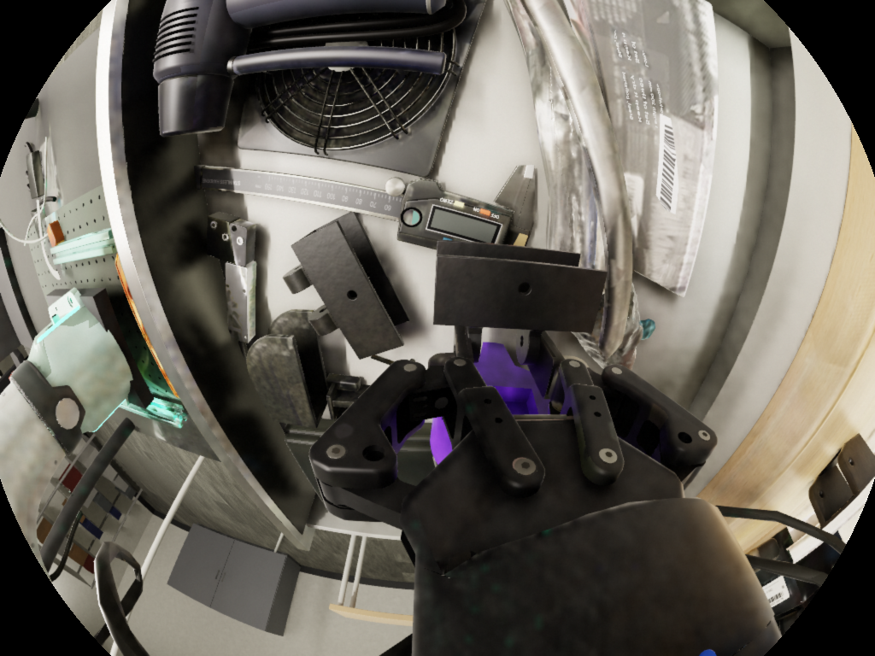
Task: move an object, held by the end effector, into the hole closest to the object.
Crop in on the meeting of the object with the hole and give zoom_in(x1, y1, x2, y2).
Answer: zoom_in(380, 230, 620, 470)
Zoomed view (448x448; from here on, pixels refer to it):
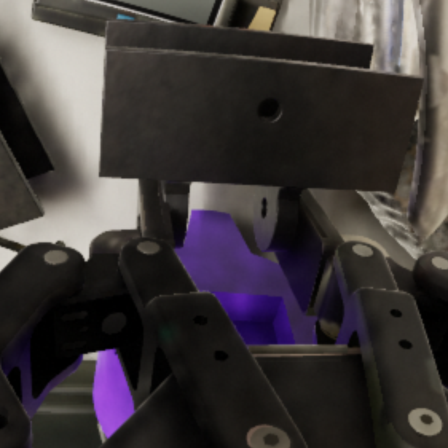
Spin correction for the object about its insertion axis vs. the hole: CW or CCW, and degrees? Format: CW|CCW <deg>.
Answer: CW 2
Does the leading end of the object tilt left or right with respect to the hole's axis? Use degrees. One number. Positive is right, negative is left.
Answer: 4
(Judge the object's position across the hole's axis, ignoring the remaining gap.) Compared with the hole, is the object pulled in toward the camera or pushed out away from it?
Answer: Pushed out
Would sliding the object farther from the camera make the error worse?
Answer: Yes
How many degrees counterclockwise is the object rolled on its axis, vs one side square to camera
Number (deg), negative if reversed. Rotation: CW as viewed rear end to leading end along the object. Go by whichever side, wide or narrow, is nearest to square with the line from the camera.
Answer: 14
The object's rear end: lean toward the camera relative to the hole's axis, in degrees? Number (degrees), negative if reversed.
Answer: -3
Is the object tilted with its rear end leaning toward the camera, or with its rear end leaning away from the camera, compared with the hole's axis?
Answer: away
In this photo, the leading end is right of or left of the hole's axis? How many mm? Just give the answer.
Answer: left, 9.8 mm
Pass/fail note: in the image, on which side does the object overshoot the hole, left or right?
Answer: Left
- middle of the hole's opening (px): [230, 321]
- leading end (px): [217, 243]
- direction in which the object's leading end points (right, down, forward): [-0.06, 0.89, 0.45]
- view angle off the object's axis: 58°
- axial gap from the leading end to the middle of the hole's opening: 20.5 mm
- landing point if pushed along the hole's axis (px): [203, 296]
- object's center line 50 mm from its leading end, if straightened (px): [257, 78]
